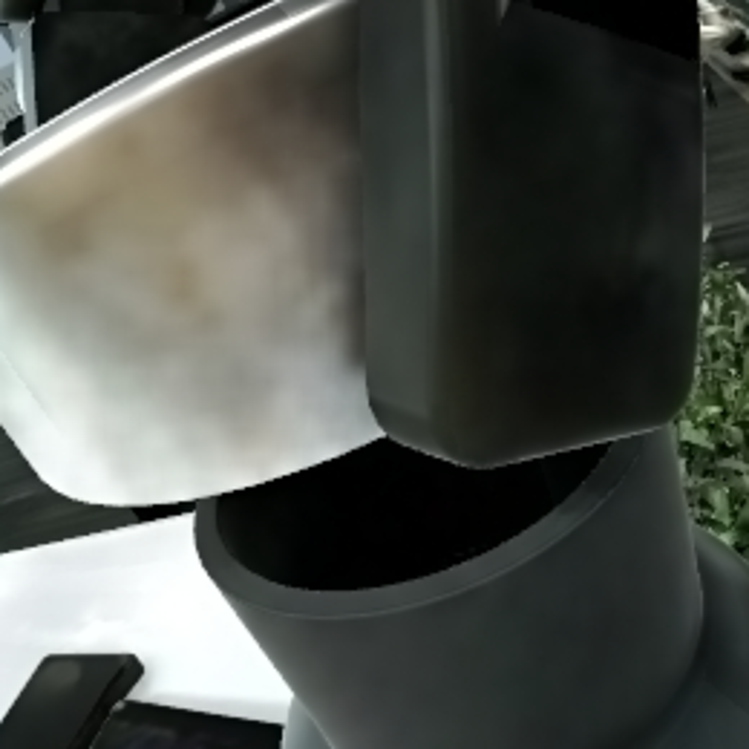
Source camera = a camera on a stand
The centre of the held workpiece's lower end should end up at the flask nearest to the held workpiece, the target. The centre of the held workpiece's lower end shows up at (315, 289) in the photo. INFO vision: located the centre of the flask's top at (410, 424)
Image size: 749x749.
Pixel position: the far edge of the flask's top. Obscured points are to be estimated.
(363, 333)
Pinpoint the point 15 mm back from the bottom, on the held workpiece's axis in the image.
(233, 135)
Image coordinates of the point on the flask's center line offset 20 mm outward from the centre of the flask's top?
(320, 242)
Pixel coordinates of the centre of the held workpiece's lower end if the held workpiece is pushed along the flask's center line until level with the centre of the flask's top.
(390, 438)
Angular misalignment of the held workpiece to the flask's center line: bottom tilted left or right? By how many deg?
1° left
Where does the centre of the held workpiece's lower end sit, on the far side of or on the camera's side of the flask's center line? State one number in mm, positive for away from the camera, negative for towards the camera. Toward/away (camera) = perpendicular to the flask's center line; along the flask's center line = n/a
-0.8
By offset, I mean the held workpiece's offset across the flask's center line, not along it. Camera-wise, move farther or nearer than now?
Farther
